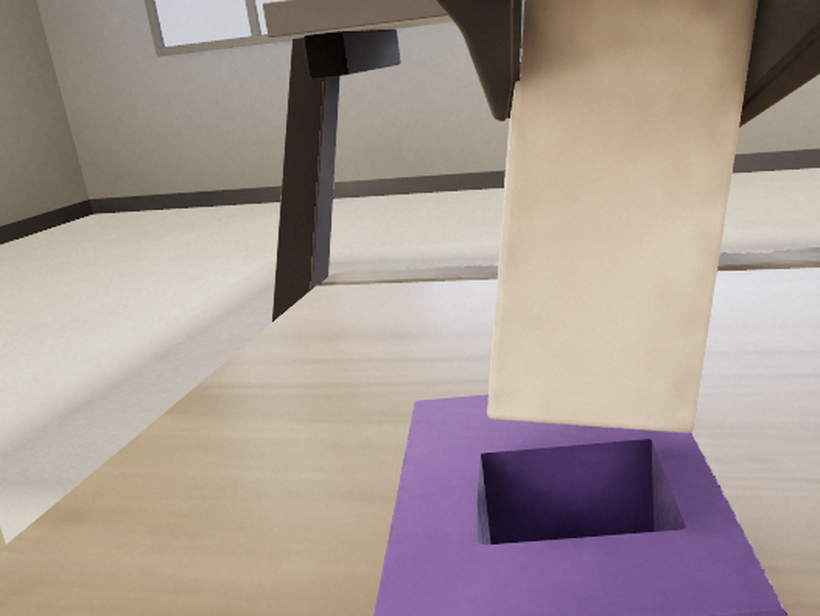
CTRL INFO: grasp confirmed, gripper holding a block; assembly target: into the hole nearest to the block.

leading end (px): [581, 401]
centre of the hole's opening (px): [571, 487]
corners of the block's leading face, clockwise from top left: [489, 369], [657, 386], [694, 441], [486, 421]
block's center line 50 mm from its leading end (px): [624, 66]
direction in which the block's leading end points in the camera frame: [-0.09, 0.96, 0.26]
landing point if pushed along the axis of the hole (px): [586, 486]

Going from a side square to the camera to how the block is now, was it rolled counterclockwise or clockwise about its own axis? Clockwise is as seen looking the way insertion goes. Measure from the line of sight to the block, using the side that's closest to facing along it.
counterclockwise

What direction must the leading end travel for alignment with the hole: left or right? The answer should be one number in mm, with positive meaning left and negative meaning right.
2.3

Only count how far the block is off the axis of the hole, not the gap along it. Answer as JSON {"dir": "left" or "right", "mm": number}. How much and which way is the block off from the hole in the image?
{"dir": "right", "mm": 2.3}

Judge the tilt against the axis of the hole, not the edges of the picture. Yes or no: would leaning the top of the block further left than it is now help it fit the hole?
yes

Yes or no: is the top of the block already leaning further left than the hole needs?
no

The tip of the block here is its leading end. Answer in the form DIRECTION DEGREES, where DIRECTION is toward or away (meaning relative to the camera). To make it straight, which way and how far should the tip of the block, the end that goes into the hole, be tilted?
away 8
